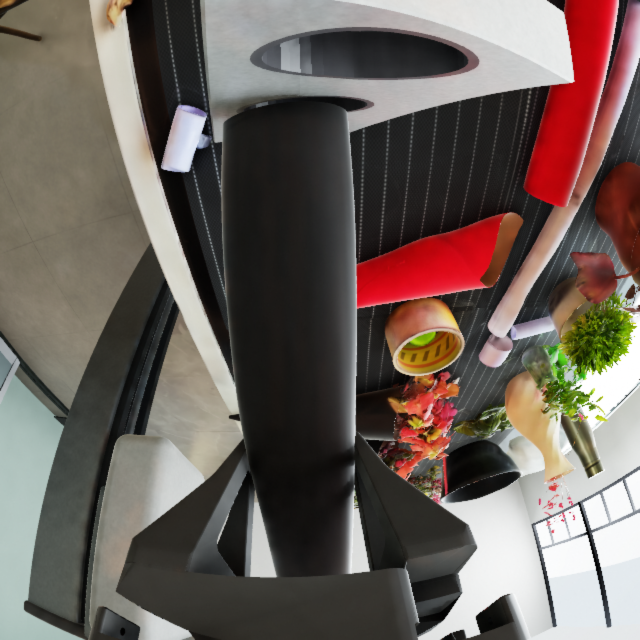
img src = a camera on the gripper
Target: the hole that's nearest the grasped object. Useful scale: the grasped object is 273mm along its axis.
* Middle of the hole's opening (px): (304, 106)
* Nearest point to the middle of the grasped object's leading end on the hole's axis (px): (305, 118)
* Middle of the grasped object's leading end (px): (285, 117)
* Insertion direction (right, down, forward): [-0.04, -0.91, -0.41]
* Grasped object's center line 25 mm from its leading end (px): (287, 182)
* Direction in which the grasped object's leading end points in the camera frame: [-0.04, -0.98, -0.22]
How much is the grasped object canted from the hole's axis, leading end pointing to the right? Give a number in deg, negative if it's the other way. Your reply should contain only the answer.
1
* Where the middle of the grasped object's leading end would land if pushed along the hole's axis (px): (284, 105)
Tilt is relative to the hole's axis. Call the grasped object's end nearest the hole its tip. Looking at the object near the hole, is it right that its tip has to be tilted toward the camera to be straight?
Yes
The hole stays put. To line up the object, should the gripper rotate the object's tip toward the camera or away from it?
Rotate the tip 12° toward the camera.
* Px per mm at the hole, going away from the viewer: 0.6
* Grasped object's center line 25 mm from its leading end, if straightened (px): (288, 183)
